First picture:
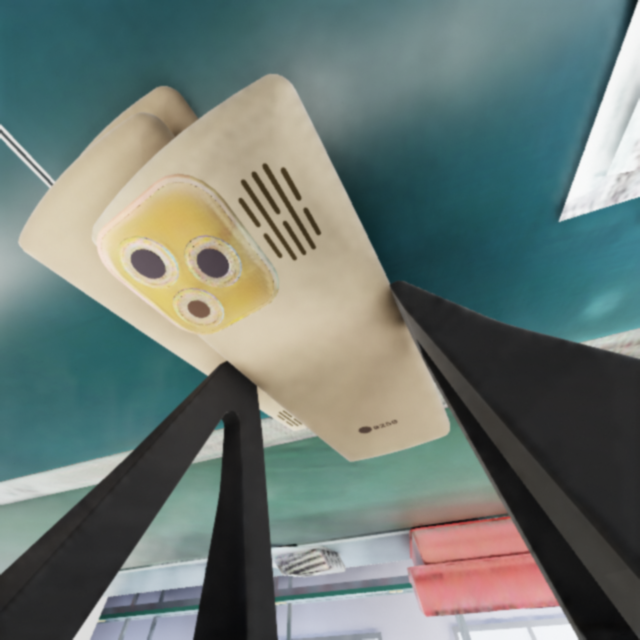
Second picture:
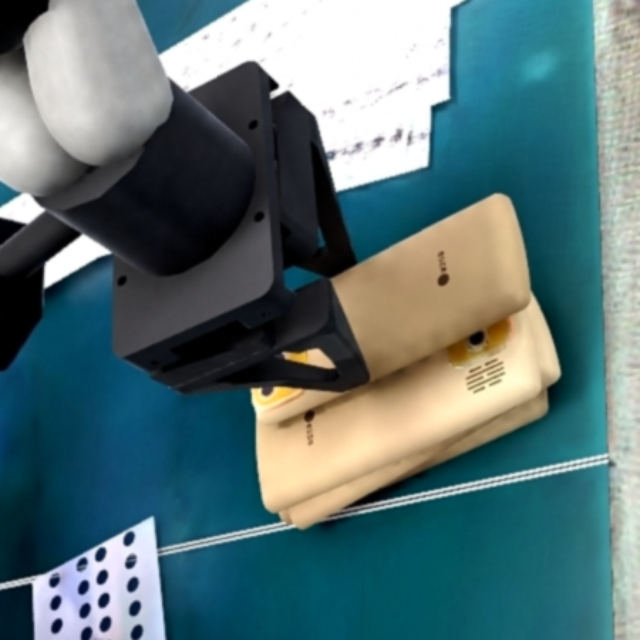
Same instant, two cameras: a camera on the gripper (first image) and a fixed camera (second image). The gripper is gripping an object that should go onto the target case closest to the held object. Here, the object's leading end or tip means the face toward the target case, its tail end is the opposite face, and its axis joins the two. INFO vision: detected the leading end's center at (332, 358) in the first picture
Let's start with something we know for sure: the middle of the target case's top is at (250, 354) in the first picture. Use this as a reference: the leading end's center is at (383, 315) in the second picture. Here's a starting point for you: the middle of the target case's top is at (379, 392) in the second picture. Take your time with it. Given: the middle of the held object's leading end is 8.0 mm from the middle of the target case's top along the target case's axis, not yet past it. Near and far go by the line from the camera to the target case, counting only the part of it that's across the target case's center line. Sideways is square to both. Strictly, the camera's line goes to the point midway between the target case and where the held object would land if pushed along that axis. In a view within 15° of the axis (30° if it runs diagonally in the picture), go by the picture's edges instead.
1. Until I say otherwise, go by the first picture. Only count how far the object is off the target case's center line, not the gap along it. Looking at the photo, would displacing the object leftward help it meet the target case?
Yes
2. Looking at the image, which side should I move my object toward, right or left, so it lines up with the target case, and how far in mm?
Left, 30 mm
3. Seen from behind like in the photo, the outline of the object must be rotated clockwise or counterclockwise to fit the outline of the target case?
counterclockwise
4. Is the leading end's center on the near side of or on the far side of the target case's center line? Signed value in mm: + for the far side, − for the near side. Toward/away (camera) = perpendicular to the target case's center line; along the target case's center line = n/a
-8
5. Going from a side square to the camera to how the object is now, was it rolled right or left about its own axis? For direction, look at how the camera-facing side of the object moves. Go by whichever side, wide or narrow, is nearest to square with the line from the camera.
Left
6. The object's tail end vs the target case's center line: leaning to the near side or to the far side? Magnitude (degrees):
Near side, 1°
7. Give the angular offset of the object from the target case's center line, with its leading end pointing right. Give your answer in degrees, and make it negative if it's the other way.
1
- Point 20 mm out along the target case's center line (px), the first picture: (239, 400)
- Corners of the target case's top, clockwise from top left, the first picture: (123, 128), (373, 407), (296, 435), (12, 252)
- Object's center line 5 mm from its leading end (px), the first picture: (333, 369)
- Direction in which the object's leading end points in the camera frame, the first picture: [-0.04, -0.60, 0.80]
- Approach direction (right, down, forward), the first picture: [-0.06, -0.62, 0.78]
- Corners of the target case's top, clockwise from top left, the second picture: (253, 404), (502, 279), (526, 379), (261, 501)
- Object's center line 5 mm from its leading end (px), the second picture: (376, 310)
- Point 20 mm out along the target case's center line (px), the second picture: (350, 374)
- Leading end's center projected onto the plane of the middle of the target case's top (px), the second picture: (394, 323)
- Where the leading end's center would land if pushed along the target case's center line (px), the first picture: (330, 342)
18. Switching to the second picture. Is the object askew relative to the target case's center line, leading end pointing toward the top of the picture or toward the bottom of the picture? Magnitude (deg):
Up, 1°
